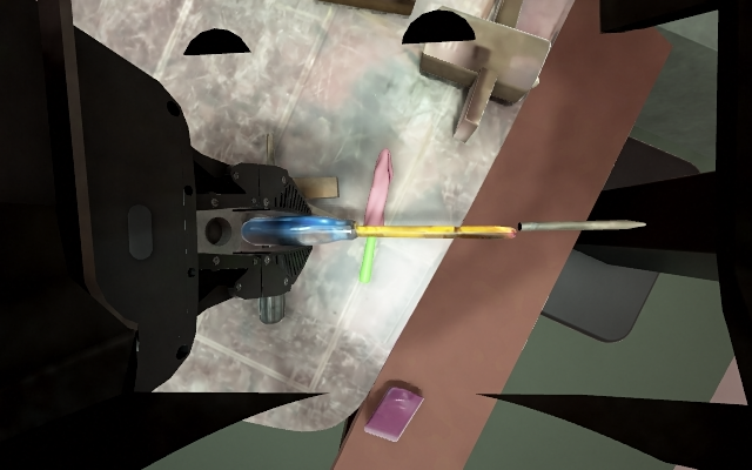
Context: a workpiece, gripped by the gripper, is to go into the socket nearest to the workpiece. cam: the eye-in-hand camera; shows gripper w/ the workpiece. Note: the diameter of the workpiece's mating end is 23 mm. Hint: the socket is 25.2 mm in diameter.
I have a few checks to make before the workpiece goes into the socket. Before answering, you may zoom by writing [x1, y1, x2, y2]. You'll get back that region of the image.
[180, 130, 350, 300]
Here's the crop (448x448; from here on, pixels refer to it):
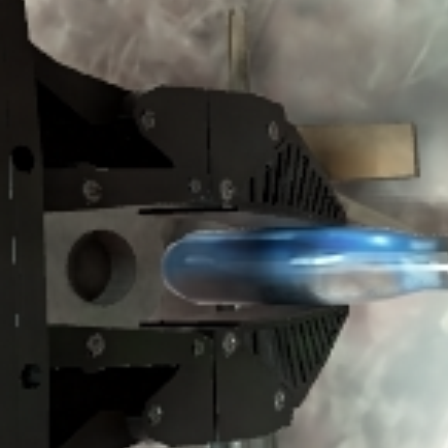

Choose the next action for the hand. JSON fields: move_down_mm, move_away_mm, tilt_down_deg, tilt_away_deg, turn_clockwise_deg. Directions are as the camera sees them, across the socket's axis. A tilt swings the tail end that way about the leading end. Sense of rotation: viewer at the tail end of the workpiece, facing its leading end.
{"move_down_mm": 0.0, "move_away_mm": -3.0, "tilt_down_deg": 1, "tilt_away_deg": -9, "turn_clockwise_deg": 0}

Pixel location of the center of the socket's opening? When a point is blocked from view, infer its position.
(103, 267)

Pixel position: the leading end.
(174, 268)

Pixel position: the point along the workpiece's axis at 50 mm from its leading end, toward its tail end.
(320, 266)

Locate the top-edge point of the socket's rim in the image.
(103, 229)

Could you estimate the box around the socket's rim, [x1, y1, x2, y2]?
[66, 229, 137, 306]

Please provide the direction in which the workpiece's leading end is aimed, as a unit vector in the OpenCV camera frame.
[-0.99, 0.01, 0.13]

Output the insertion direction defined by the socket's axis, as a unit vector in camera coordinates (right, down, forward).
[-0.96, -0.01, 0.28]

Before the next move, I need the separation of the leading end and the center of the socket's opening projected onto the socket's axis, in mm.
26.0 mm

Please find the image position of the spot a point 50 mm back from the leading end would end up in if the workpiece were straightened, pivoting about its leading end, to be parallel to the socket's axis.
(307, 268)

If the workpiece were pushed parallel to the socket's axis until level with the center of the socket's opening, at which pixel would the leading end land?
(111, 267)

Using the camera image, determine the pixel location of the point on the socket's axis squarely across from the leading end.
(166, 268)
